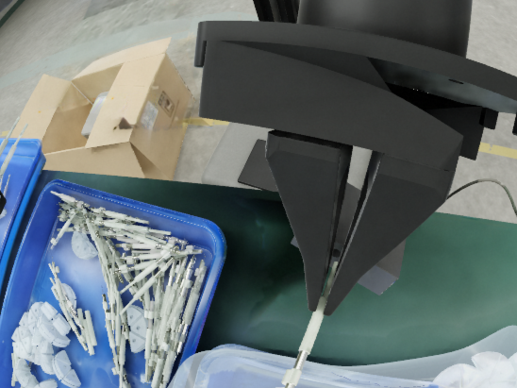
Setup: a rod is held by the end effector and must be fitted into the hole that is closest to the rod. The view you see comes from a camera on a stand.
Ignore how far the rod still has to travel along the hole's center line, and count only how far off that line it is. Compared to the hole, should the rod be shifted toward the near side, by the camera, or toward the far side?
Toward the near side, 2.0 mm.
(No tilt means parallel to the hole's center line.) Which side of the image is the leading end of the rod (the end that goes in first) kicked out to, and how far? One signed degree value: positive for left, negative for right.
4°
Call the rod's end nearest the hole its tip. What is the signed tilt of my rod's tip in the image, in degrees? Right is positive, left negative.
-4°
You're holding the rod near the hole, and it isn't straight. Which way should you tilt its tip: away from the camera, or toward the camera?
away
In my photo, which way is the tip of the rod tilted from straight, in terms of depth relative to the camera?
Toward the camera
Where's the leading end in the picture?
(336,262)
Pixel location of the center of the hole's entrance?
(335,253)
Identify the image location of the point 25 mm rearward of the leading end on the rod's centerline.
(321,306)
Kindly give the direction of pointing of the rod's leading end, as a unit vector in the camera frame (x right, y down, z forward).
[0.39, -0.64, 0.66]
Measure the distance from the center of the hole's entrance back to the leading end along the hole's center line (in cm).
0.37
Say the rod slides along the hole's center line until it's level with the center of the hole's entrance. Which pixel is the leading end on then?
(338,257)
